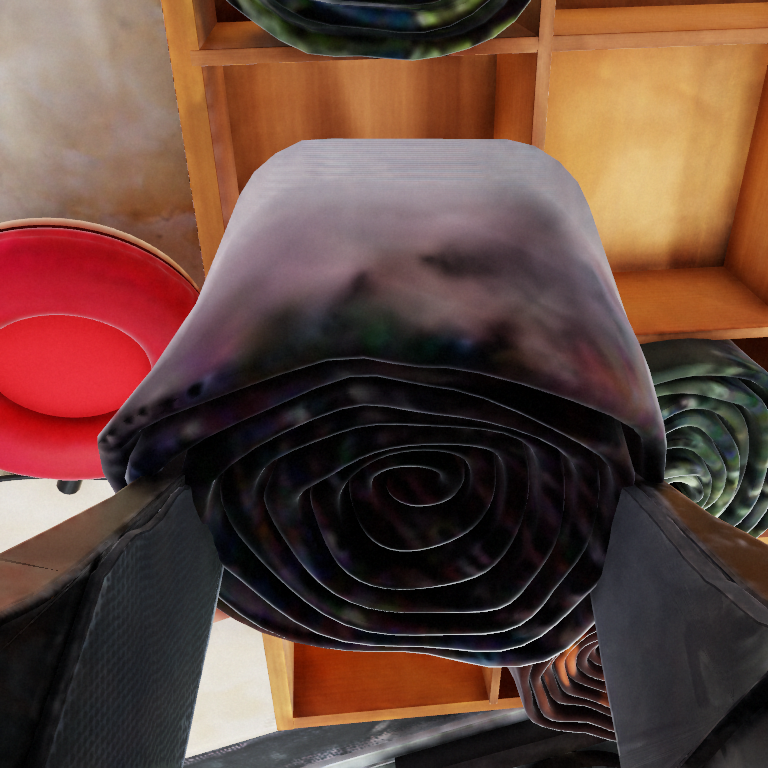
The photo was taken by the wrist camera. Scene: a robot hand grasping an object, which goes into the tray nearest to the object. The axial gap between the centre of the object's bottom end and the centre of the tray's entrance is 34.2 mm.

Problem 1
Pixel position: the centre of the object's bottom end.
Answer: (408,302)

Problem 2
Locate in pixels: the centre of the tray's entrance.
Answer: (377,220)

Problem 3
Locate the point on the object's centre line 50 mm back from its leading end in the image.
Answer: (403,455)

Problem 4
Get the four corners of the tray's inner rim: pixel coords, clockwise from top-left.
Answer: (200,64), (541,50), (518,343), (241,361)

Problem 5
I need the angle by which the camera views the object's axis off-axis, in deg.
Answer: 35°

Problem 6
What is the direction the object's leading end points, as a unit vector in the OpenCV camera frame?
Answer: [0.04, -0.65, 0.76]

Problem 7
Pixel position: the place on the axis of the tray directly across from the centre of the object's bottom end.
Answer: (389,273)

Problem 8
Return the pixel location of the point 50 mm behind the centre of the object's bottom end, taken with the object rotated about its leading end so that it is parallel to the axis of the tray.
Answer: (439,424)

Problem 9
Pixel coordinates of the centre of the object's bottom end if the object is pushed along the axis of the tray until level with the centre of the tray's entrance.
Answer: (394,246)

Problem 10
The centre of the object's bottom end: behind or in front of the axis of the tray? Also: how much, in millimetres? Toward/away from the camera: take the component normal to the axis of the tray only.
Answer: Behind, 8.4 mm

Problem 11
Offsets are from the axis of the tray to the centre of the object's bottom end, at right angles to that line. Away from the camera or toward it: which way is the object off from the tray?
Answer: away

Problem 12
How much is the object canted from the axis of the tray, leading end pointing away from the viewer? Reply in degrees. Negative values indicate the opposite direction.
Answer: -7

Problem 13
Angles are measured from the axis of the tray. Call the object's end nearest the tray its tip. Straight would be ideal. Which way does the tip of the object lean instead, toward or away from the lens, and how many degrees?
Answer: Toward the lens, 7°

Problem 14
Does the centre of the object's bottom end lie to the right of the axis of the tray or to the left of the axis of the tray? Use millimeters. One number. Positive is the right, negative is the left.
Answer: 2.7

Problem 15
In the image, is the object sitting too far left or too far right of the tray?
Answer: Right

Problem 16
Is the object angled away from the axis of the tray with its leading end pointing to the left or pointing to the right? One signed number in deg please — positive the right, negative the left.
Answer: 9

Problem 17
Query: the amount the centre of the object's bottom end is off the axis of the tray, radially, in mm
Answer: 8.8 mm
